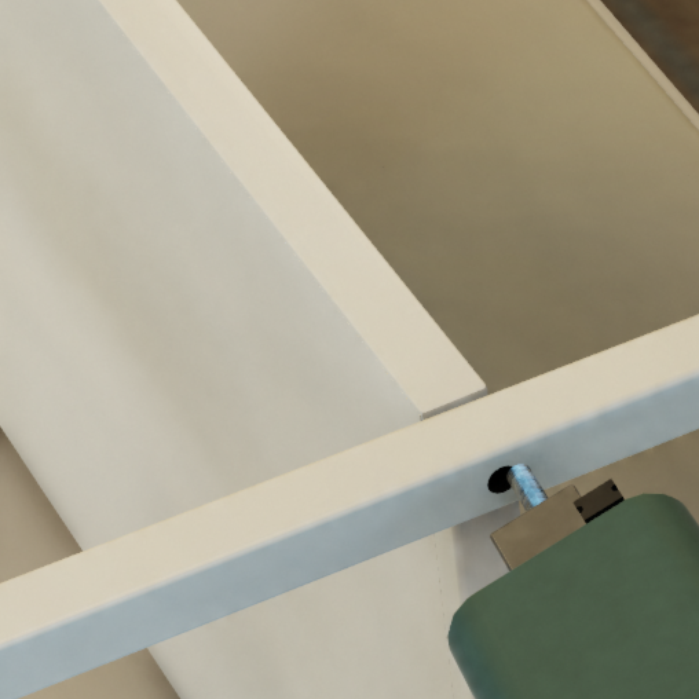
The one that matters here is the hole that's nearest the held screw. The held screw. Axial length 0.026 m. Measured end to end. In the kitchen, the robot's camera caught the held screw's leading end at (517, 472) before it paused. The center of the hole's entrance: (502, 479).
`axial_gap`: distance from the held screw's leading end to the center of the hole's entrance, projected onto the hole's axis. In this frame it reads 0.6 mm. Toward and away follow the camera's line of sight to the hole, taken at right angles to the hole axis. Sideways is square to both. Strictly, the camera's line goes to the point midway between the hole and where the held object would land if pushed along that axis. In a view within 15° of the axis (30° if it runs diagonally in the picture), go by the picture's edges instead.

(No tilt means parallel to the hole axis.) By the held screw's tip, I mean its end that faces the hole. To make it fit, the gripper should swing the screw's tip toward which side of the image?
Left

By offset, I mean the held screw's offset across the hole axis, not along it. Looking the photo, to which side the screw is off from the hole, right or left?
Right

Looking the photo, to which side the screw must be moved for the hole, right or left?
Left

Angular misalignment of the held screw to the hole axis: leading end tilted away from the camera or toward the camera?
away

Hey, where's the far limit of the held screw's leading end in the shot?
(523, 480)

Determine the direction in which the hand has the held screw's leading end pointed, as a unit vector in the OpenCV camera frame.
[-0.38, -0.56, 0.74]

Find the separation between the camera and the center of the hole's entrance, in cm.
74.6 cm

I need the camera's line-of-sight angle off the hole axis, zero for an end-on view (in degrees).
48

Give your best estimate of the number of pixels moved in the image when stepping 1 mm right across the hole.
5.4

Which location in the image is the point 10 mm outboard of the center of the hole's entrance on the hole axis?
(528, 511)

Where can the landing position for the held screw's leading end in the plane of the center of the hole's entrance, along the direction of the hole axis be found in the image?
(516, 470)
